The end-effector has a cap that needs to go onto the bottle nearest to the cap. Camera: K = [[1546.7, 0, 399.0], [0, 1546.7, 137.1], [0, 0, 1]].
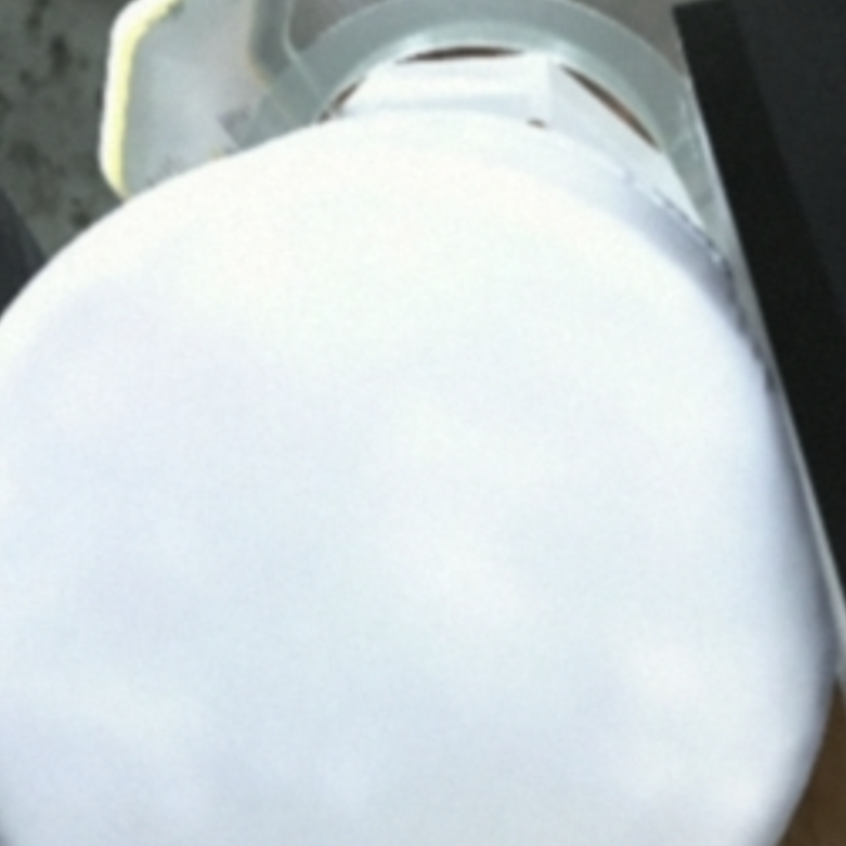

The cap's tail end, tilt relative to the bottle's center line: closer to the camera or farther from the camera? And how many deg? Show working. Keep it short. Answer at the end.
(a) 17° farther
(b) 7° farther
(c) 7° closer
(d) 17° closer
Leading end at (432, 454)
20 mm back along its center line: (360, 595)
If it were straight, that would be at (393, 677)
The difference has a component of 71.8 px closer to the camera
At about 28.35 px/mm, that's 71.8 / 28.35 = 2.5 mm
Its tail end leans asin(2.5 / 20) = 7° that way, so its leading end points farther from the camera
Answer: c

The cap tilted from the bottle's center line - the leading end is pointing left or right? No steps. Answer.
Right

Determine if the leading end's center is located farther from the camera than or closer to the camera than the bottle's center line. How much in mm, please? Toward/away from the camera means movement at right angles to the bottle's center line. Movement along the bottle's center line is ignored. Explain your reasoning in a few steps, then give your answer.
Leading end at (432, 454), bottle at (462, 337)
Gap along the axis ≈ 9.0 mm
Pushed straight on, it lands at (444, 390)
Its miss has a component of 55.2 px farther from the camera
Scale that way ≈ 18.8 px/mm
Offset = 55.2 / 18.8 = 2.9 mm
Answer: Farther, 2.9 mm
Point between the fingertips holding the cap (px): (391, 248)
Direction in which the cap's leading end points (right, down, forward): [0.14, -0.03, 0.99]
